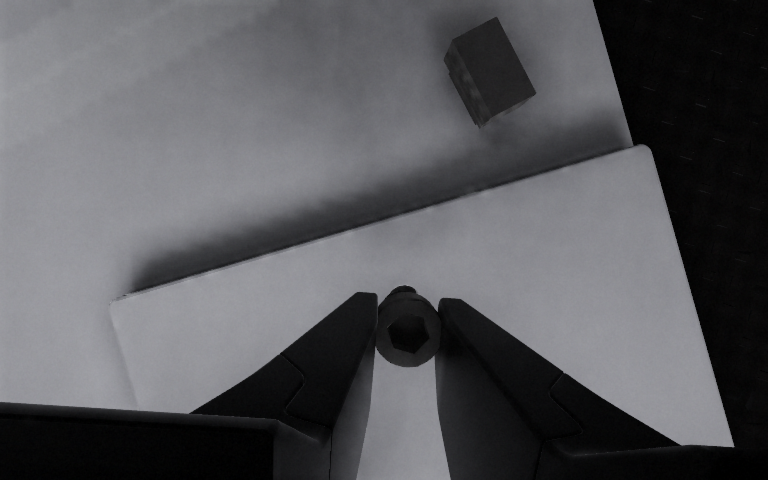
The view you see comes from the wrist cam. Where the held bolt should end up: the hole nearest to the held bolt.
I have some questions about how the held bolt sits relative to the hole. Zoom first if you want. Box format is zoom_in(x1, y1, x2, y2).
zoom_in(340, 230, 440, 330)
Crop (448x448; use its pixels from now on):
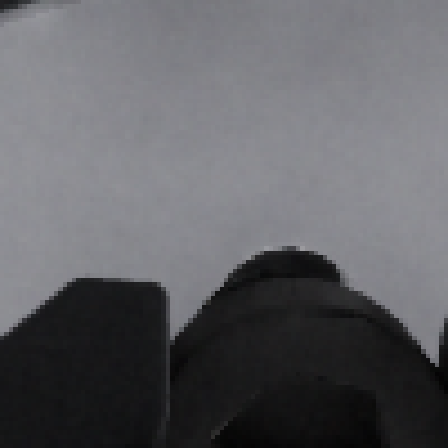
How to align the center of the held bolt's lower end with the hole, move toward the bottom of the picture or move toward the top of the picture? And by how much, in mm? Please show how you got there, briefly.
Leading end at (267, 349), hole at (288, 324)
Gap along the axis ≈ 19.2 mm
Pushed straight in, it lands at (248, 304)
Its miss has a component of 19.9 px toward the top of the picture
Scale that way ≈ 16.9 px/mm
Offset = 19.9 / 16.9 = 1.2 mm
So: 1.2 mm down
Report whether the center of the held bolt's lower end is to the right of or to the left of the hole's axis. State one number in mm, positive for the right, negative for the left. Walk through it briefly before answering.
Leading end at (267, 349), hole at (288, 324)
Gap along the axis ≈ 19.2 mm
Pushed straight in, it lands at (248, 304)
Its miss has a component of 39.6 px to the left
Scale that way ≈ 16.91 px/mm
Offset = 39.6 / 16.91 = 2.3 mm
So: -2.3
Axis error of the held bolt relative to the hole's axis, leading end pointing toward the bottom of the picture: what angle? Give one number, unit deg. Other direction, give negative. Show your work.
Leading end at (267, 349)
20 mm back along its center line: (292, 422)
If it were straight, that would be at (294, 411)
The difference has a component of 10.8 px toward the bottom of the picture
At about 22.94 px/mm, that's 10.8 / 22.94 = 0.5 mm
Its rear end leans asin(0.5 / 20) = 1° that way, so its leading end points toward the top of the picture
So: -1
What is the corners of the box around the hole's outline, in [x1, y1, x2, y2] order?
[212, 248, 364, 400]
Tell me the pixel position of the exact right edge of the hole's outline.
(364, 324)
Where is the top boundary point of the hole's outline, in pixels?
(288, 248)
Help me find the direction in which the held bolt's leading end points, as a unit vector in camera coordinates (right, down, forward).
[-0.03, -0.04, 1.00]
